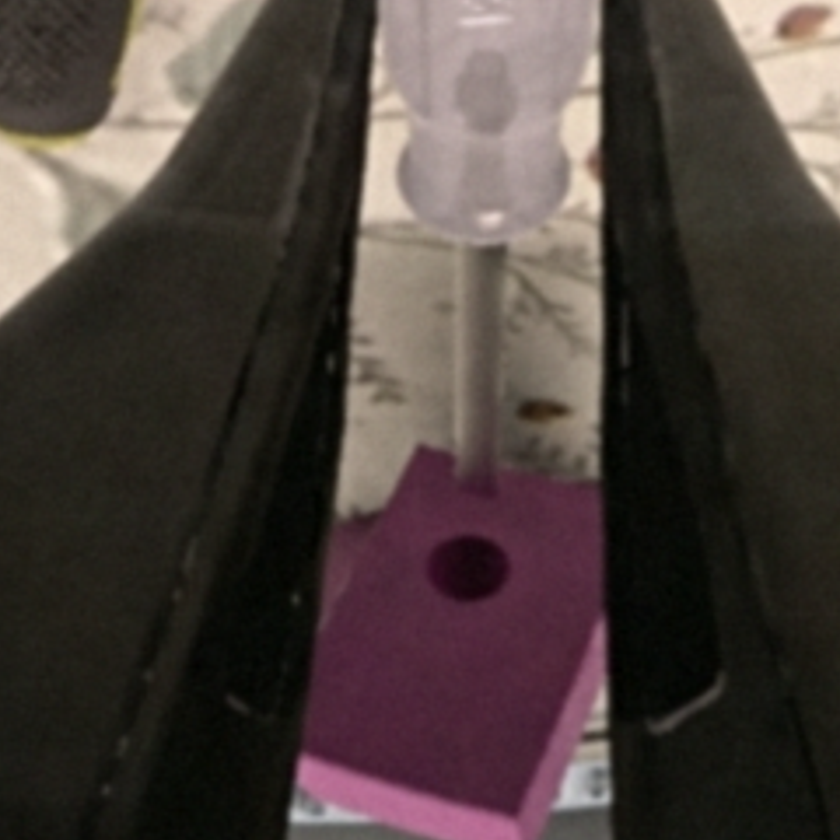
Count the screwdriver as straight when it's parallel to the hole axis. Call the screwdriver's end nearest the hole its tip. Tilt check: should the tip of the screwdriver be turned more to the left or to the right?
right

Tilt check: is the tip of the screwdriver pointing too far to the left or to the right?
left

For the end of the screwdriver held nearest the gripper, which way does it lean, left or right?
right

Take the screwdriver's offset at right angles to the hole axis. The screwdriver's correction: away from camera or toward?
Toward the camera.

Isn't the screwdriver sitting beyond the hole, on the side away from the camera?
Yes

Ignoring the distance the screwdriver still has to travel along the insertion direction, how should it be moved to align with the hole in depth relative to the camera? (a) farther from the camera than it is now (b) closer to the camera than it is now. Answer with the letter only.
b

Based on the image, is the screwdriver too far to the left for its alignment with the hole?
No

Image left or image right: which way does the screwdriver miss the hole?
Image right
